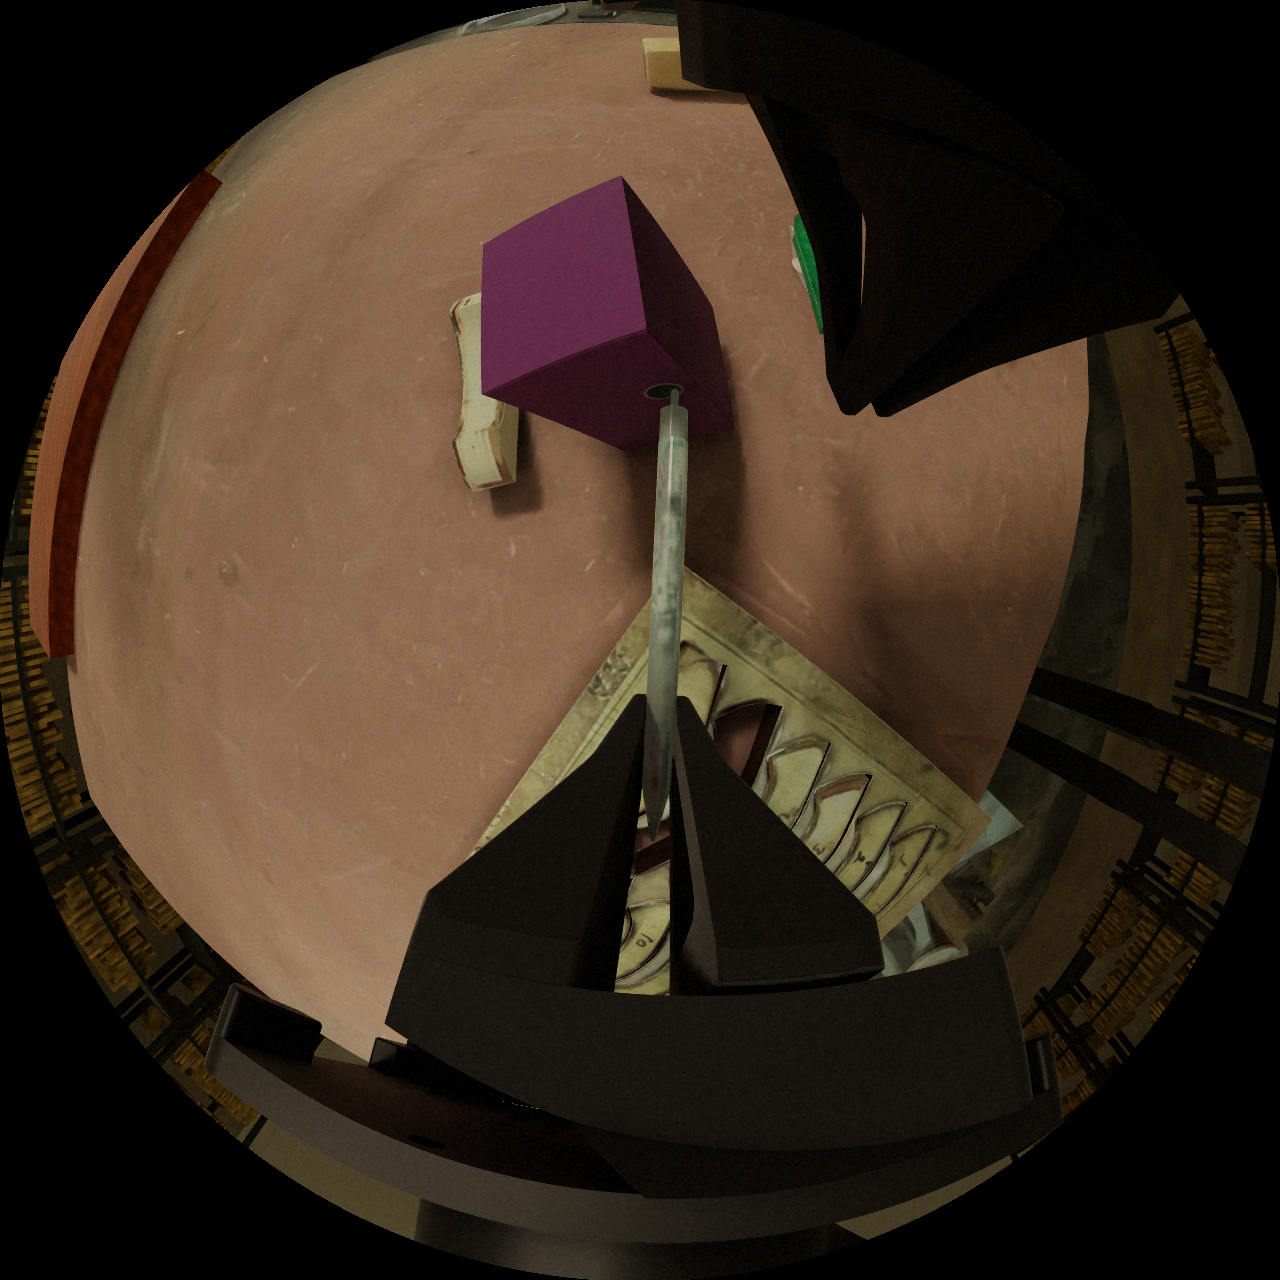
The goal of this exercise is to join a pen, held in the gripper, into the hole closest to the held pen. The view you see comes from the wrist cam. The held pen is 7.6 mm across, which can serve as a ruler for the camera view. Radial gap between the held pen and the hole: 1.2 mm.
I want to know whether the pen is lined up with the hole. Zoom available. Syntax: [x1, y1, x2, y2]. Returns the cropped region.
[600, 320, 770, 490]
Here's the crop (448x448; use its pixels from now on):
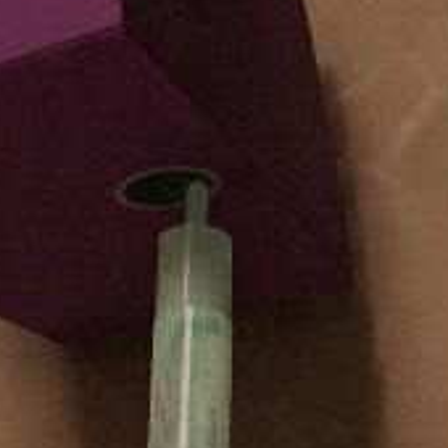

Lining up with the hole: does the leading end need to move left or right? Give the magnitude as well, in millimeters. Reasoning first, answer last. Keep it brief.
Leading end at (197, 182), hole at (168, 188)
Gap along the axis ≈ 3.2 mm
Pushed straight in, it lands at (193, 156)
Its miss has a component of 29.4 px right
Scale that way ≈ 9.47 px/mm
Offset = 29.4 / 9.47 = 3.1 mm
Answer: 3.1 mm left

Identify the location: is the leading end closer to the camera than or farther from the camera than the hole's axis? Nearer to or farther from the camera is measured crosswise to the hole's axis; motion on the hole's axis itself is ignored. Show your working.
Leading end at (197, 182), hole at (168, 188)
Gap along the axis ≈ 3.2 mm
Pushed straight in, it lands at (193, 156)
Its miss has a component of 29.3 px closer to the camera
Scale that way ≈ 3.71 px/mm
Offset = 29.3 / 3.71 = 7.9 mm
Answer: Closer

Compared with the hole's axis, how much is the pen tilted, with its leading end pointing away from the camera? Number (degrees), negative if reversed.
8

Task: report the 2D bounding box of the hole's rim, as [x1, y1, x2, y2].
[123, 170, 213, 206]

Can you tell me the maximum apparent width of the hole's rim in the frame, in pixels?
91

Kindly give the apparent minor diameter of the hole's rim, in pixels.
34

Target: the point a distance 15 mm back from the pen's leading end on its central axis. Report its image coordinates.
(193, 309)

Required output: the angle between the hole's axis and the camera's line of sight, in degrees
66

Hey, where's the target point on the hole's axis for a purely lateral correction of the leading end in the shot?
(172, 214)
